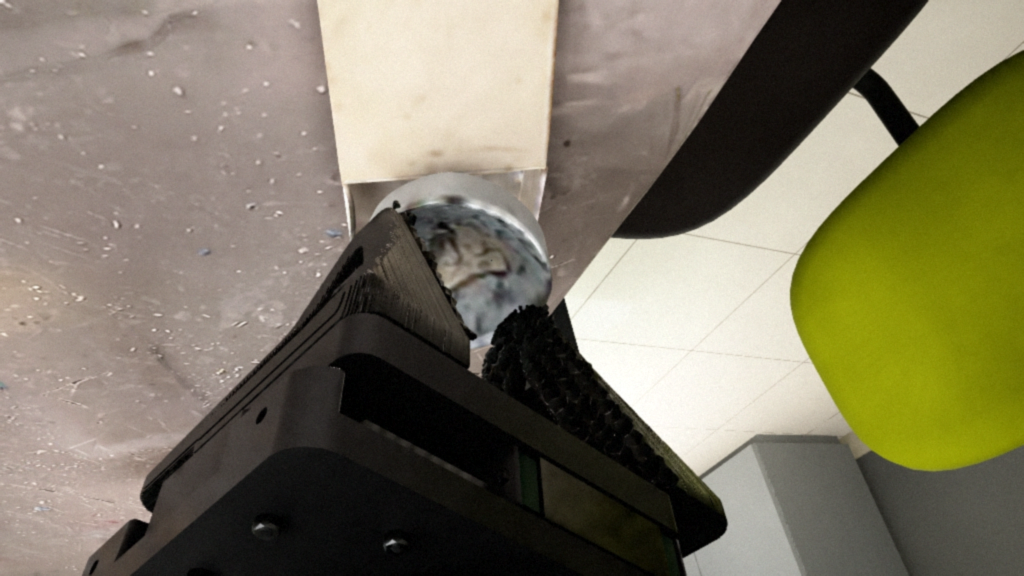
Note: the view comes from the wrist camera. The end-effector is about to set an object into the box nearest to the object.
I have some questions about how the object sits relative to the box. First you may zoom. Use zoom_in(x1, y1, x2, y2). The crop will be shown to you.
zoom_in(280, 10, 640, 370)
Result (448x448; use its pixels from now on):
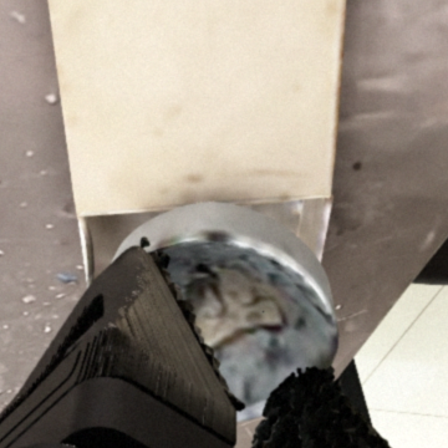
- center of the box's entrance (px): (205, 285)
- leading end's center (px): (224, 294)
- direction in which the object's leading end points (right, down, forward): [0.04, -0.71, 0.71]
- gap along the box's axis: 10.2 mm
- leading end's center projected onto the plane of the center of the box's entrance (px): (217, 258)
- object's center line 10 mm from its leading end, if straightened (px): (231, 332)

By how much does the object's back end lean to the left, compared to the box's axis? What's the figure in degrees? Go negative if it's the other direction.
12

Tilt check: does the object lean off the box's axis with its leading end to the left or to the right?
right

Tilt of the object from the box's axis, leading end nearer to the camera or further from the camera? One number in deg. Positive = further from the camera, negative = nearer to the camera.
11

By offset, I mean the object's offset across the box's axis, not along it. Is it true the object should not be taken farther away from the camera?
No
